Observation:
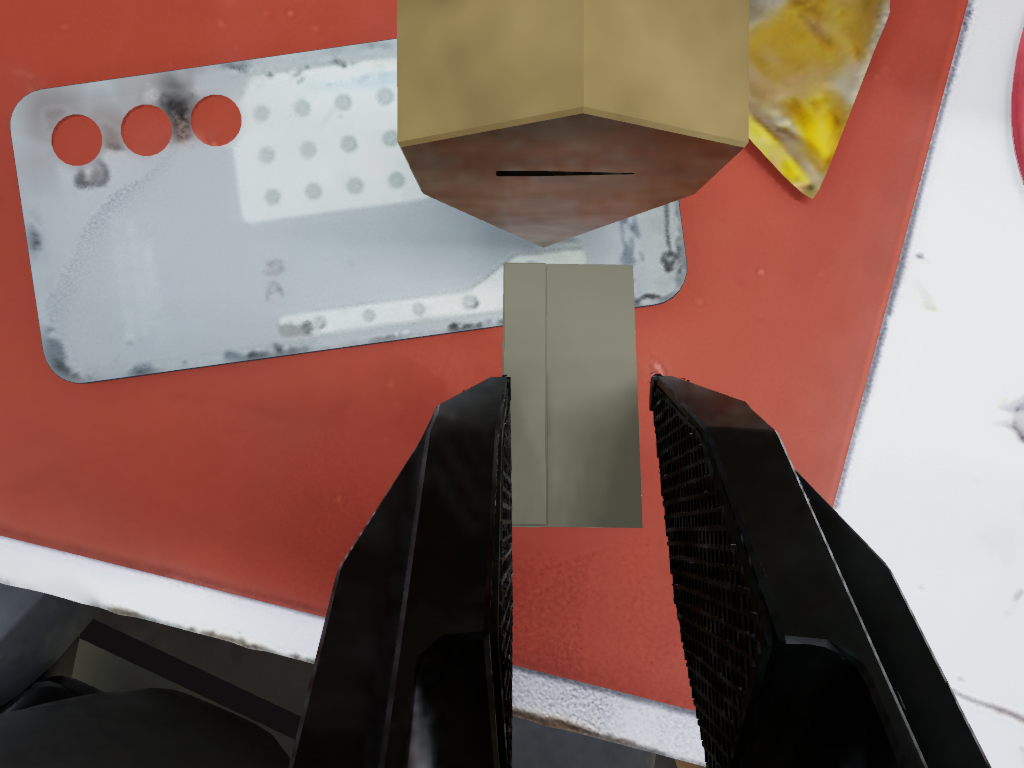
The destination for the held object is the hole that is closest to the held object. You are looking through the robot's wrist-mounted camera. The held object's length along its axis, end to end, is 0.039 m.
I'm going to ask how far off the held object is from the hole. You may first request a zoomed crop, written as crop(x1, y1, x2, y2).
crop(280, 110, 880, 710)
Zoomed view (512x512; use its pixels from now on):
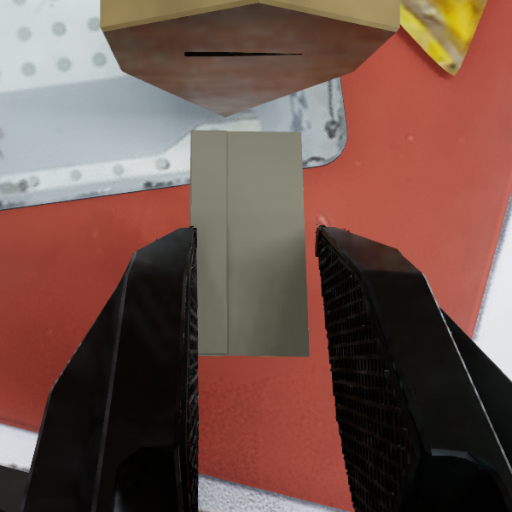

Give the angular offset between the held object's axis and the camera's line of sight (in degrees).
66

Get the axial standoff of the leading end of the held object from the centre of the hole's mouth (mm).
14

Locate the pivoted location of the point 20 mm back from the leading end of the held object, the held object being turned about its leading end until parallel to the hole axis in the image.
(245, 244)

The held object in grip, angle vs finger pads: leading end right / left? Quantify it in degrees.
0°

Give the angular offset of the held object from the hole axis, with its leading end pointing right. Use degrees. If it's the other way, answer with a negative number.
-1

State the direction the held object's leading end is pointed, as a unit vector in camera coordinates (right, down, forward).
[0.01, -0.97, 0.26]

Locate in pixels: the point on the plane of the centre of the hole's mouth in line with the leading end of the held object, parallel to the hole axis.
(246, 51)

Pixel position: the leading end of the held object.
(245, 131)

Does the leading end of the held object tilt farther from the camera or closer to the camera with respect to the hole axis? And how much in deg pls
16° farther

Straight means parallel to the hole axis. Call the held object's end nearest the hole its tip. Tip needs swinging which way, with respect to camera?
Toward the camera.

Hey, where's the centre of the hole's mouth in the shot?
(243, 54)

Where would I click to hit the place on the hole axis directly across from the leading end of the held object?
(243, 132)

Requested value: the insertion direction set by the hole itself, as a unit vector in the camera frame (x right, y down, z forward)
[0.00, -1.00, -0.02]

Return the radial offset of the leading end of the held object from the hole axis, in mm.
2
